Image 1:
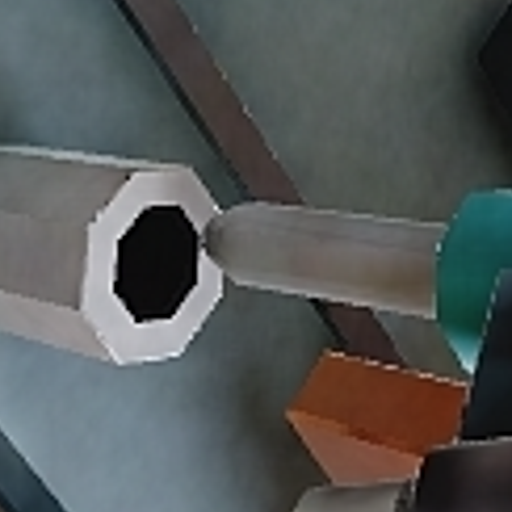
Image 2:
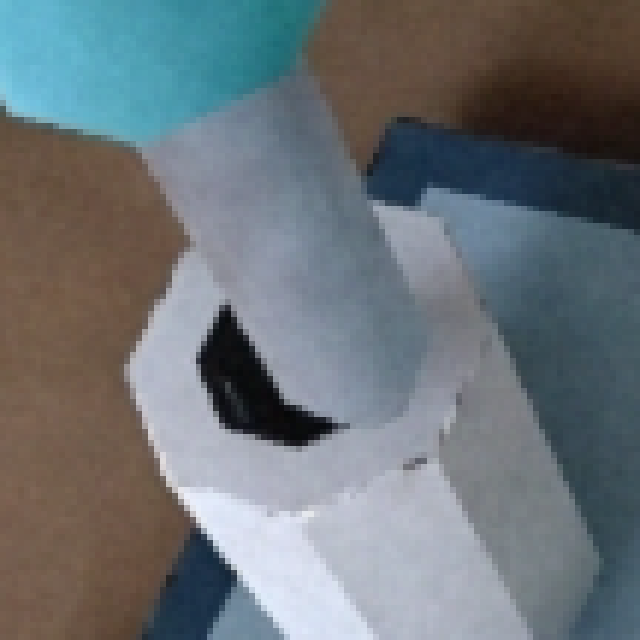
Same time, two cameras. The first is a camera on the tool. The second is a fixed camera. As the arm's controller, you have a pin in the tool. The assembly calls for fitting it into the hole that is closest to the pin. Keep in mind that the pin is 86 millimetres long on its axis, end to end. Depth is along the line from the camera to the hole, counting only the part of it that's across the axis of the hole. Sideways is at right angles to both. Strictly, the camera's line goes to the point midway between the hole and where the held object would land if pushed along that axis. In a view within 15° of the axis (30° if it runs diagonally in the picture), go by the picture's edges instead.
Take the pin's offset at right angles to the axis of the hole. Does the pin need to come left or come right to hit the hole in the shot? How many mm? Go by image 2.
Left, 2 mm
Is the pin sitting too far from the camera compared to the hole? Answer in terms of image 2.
No
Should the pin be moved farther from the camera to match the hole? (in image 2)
Yes
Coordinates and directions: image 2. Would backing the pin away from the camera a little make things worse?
No
